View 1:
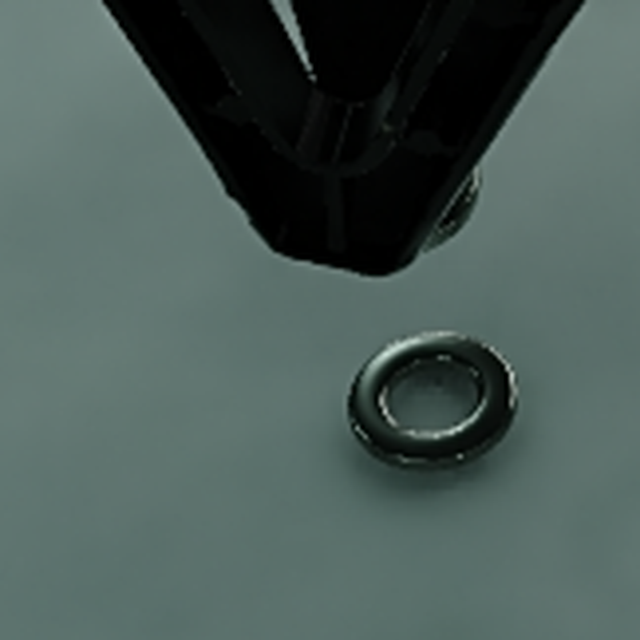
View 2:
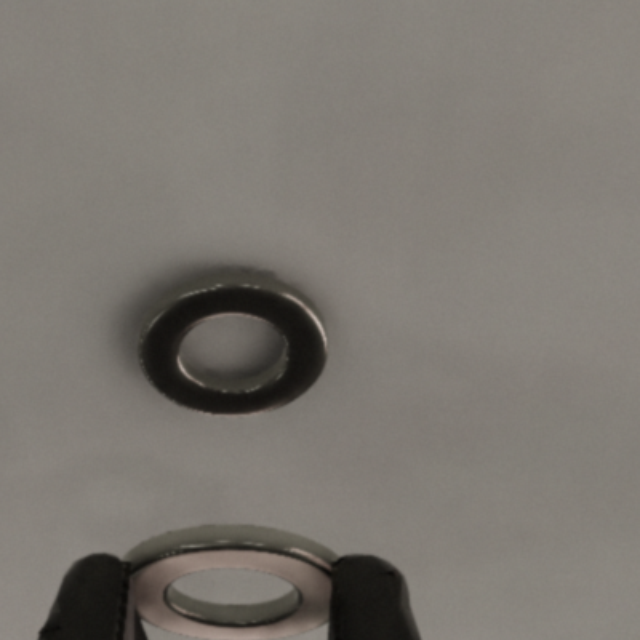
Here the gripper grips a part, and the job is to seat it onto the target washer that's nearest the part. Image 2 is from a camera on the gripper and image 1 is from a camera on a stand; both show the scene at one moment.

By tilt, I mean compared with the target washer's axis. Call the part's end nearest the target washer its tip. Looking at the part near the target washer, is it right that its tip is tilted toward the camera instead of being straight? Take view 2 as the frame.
Yes
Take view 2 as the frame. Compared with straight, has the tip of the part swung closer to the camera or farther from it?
closer
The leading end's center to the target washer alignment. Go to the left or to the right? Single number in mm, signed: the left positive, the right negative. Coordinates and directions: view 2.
0
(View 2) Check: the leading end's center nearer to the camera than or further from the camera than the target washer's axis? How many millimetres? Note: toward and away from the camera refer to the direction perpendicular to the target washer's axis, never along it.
3 mm nearer
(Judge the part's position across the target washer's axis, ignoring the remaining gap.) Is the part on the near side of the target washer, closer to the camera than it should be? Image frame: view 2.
Yes
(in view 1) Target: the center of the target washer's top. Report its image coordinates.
(431,393)
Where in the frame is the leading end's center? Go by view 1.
(377,183)
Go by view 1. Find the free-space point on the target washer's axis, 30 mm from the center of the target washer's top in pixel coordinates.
(403,172)
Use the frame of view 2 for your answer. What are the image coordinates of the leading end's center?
(232,577)
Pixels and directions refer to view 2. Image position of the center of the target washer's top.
(232,356)
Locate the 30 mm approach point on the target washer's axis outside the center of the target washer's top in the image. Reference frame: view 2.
(236,607)
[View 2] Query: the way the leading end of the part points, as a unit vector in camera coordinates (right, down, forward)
[0.05, -0.84, 0.54]
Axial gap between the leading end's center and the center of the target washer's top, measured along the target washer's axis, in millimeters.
29 mm
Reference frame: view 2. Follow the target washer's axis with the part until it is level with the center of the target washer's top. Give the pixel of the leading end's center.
(229,337)
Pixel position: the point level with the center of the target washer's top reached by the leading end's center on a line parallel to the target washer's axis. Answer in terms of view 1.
(408,393)
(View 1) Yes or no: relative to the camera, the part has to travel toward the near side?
Yes
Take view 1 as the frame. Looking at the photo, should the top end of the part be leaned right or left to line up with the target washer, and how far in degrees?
Left, 7°
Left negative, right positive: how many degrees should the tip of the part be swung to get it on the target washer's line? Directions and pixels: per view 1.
7°
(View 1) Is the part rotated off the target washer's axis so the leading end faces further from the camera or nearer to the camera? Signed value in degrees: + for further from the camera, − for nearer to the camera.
4
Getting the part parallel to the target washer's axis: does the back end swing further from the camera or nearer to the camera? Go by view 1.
further
